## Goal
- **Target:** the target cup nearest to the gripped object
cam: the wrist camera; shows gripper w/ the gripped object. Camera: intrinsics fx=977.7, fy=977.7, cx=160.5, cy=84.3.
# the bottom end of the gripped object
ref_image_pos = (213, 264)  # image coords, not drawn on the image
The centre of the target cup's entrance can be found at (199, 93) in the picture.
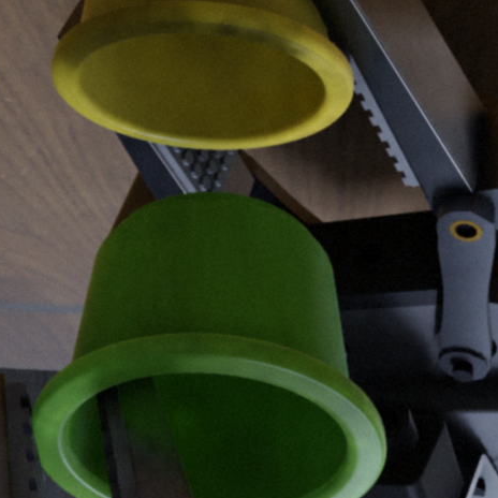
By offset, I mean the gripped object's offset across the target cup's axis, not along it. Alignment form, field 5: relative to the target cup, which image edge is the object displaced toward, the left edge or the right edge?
Right edge
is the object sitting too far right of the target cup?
yes
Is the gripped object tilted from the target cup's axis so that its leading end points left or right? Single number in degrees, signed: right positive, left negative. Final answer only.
-0.1
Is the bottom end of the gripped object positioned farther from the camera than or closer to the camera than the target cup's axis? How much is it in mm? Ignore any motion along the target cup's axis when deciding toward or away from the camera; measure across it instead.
0.1 mm closer
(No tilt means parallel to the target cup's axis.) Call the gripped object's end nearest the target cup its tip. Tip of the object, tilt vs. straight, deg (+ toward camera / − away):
-23.6°
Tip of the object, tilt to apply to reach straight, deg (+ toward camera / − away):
23.6°
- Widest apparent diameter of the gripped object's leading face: 216 px
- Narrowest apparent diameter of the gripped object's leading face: 137 px
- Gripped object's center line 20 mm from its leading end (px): (209, 368)
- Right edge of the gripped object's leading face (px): (321, 271)
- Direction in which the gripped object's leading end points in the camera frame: [0.07, -0.65, 0.75]
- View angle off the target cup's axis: 65.0°
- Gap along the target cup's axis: 31.5 mm
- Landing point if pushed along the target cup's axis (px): (221, 94)
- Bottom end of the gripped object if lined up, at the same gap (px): (189, 263)
